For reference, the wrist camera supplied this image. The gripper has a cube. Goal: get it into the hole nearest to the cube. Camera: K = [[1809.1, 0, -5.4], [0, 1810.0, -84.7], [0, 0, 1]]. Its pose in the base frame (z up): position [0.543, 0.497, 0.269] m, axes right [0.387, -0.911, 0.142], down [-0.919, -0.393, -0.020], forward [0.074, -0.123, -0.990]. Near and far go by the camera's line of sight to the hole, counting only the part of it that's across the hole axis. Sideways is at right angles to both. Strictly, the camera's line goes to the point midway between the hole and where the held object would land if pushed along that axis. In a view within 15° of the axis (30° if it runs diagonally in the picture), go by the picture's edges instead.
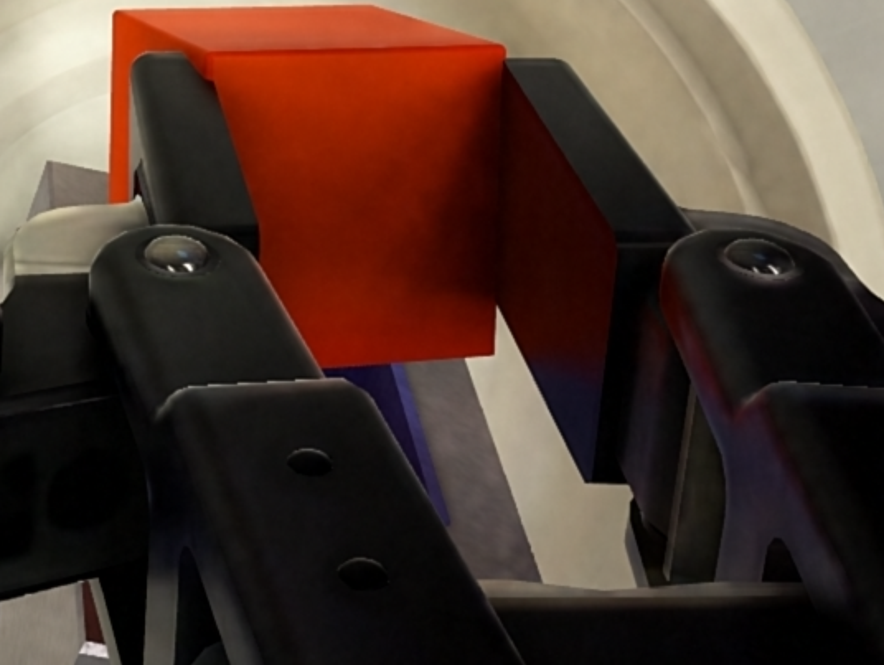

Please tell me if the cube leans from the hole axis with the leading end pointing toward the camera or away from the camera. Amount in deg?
18 degrees toward
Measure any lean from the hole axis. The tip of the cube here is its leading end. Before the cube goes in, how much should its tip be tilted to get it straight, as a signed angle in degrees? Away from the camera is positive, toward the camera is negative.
+18°
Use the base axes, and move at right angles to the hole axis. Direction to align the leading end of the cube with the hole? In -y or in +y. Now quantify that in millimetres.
2.8 mm -y
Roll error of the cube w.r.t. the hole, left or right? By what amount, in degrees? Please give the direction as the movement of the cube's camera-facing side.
9 degrees right
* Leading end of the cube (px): (289, 322)
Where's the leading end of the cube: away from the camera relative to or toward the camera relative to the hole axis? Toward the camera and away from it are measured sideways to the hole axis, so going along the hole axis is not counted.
Toward
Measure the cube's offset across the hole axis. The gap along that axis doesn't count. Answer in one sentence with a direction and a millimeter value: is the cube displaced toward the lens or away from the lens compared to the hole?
It is displaced 7.7 mm toward the lens.
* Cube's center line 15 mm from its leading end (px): (291, 172)
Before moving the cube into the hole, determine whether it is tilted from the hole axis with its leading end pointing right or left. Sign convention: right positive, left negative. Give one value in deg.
22
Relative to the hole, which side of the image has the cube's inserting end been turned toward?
Right
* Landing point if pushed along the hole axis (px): (246, 418)
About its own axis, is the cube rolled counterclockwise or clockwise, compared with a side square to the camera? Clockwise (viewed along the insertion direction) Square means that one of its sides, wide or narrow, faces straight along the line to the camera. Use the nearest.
Counterclockwise
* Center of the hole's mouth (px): (268, 377)
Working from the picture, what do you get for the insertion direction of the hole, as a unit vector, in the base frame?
[-0.85, -0.16, -0.51]
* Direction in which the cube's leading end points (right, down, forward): [0.00, 1.00, 0.06]
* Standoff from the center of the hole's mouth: 13.2 mm
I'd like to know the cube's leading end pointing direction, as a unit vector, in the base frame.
[-0.91, -0.40, -0.08]
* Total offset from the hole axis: 7.7 mm
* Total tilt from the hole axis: 28 degrees
